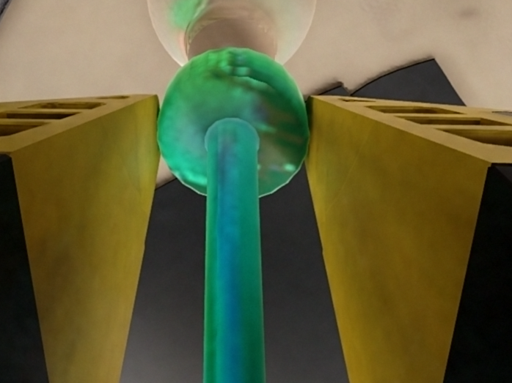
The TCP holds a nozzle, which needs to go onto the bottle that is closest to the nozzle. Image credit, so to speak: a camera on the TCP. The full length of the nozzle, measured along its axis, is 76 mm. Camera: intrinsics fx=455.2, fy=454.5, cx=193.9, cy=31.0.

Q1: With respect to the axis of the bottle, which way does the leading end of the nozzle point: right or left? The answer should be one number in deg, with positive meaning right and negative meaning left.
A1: 1

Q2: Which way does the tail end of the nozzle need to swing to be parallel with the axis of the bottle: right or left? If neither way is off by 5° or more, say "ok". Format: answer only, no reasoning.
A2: ok

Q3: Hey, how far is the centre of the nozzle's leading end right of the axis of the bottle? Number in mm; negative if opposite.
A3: 0

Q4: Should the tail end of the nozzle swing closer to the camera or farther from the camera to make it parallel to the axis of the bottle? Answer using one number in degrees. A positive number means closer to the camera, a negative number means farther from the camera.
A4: -8

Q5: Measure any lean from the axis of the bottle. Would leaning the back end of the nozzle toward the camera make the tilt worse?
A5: Yes

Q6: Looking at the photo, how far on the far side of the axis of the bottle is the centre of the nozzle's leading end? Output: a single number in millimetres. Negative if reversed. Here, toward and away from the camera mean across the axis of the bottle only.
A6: 0

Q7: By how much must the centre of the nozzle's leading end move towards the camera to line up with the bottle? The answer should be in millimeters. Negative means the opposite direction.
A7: 0
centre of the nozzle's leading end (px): x=232, y=111
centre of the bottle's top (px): x=231, y=58
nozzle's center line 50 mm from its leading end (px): x=228, y=302
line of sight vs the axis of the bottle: 29°
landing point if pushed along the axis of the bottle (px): x=232, y=58
